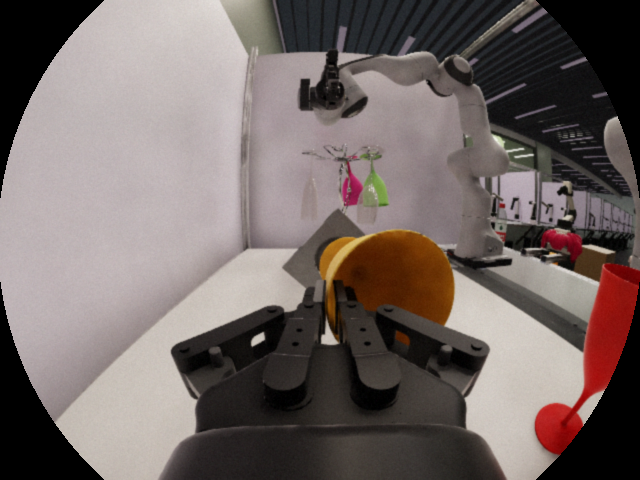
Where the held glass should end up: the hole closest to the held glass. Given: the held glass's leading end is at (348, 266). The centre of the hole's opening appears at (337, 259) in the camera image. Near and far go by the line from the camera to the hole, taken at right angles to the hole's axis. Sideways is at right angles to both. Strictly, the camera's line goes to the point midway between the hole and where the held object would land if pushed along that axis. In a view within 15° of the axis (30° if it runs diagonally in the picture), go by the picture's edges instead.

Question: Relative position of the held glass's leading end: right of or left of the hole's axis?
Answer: right

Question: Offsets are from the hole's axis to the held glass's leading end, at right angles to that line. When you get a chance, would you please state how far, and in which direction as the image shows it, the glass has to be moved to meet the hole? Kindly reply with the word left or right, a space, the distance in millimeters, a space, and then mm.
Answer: left 10.6 mm

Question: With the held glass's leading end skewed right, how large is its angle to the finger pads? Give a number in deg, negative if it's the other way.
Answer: -5

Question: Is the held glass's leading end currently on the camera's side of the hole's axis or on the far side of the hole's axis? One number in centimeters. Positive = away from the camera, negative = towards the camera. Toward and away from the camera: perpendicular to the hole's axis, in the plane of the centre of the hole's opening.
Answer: -1.09

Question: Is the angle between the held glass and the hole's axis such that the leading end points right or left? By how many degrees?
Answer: 5° left

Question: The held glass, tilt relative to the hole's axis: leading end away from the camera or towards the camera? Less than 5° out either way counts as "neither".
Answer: away

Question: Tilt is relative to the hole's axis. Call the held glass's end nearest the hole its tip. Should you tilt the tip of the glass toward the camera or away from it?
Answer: toward
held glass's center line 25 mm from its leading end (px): (352, 268)
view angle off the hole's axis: 17°
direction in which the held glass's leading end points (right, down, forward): [-0.05, -0.01, 1.00]

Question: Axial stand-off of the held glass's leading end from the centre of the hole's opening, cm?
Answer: Hard to tell from this far: probably 6.20 to 10.00 cm. A closer look would help.
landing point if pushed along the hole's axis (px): (340, 251)
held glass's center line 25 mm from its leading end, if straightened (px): (351, 272)
